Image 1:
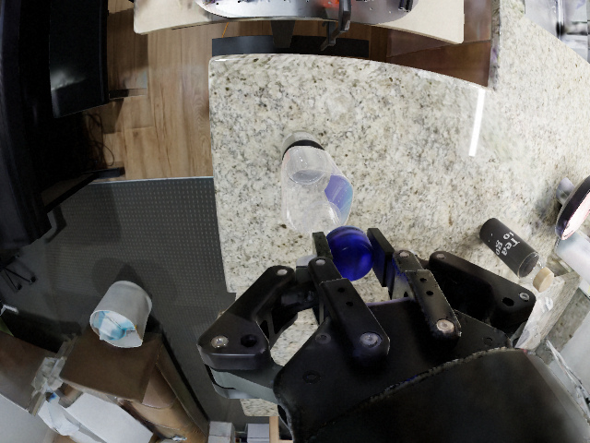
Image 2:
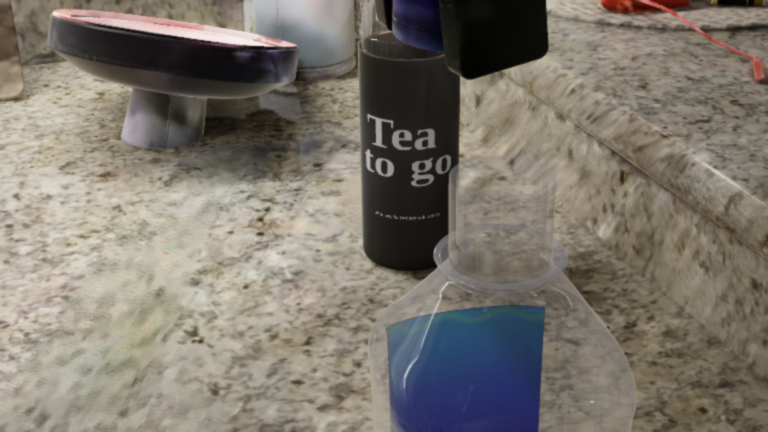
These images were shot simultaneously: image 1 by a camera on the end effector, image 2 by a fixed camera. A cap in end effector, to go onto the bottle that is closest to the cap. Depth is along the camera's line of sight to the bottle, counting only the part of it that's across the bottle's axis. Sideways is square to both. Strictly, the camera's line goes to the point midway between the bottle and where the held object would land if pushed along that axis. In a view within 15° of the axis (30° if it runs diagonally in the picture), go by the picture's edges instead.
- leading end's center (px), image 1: (345, 246)
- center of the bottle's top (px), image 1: (325, 231)
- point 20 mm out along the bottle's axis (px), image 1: (330, 245)
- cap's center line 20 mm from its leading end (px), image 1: (352, 264)
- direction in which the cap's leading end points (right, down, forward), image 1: [-0.05, -0.46, 0.89]
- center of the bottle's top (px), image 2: (502, 176)
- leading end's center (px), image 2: (460, 31)
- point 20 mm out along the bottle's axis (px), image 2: (505, 96)
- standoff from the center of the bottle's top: 34 mm
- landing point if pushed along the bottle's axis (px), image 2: (458, 170)
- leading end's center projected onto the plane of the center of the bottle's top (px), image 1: (335, 221)

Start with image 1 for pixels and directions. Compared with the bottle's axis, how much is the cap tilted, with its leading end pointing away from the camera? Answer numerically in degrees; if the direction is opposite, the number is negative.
0

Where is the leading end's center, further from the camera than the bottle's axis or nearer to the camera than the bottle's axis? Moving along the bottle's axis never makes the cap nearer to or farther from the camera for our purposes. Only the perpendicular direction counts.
nearer

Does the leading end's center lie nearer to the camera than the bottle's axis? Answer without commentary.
yes

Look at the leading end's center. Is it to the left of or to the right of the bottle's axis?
right

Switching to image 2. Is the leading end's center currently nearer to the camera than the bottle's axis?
no

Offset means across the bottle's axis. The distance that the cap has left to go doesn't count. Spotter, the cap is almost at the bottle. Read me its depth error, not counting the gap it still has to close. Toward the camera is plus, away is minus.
-3 mm

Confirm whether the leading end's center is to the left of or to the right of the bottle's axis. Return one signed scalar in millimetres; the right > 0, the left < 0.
-10

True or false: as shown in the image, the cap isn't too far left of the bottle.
False

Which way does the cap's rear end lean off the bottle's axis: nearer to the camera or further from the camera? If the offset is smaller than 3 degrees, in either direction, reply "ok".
ok
